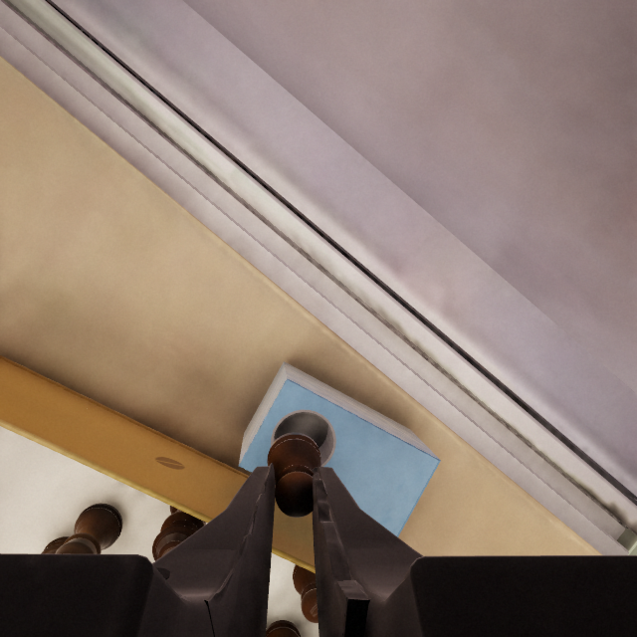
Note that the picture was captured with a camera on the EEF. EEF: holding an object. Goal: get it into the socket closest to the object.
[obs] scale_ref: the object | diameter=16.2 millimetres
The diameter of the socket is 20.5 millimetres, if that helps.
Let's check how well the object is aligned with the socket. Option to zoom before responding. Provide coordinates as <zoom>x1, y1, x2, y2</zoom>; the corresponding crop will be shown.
<zoom>210, 370, 390, 550</zoom>
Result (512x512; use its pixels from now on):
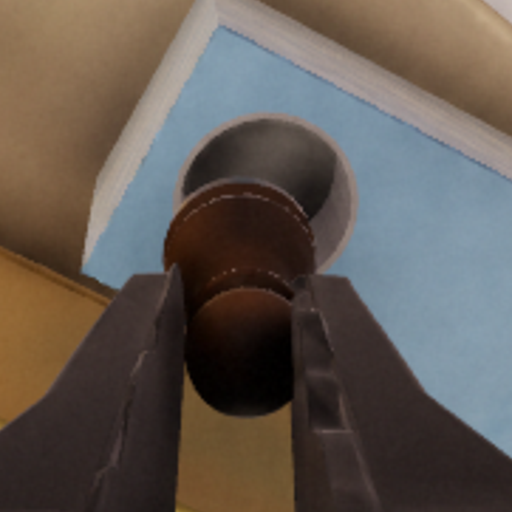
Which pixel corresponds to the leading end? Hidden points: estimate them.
(238, 241)
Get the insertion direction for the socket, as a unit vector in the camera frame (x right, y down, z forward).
[-0.09, -0.06, 0.99]
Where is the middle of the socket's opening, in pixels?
(266, 203)
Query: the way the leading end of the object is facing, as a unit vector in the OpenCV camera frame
[-0.08, -0.18, 0.98]
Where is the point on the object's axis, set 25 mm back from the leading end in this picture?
(248, 360)
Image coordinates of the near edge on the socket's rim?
(250, 120)
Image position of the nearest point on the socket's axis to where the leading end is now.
(276, 251)
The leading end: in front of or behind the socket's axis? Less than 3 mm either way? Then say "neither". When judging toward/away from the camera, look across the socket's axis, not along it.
neither
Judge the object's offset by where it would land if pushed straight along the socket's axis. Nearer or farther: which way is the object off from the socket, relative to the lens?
Nearer
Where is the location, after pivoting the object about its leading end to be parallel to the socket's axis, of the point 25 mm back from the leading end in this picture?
(251, 329)
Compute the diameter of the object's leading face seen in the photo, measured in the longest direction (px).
146 px
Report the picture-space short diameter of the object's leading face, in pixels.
135 px
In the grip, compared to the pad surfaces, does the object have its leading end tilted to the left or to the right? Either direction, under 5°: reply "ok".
ok
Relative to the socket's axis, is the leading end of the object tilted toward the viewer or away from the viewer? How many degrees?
toward, 7°
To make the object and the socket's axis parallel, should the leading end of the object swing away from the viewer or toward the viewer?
away
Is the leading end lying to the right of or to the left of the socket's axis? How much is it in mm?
left, 4 mm
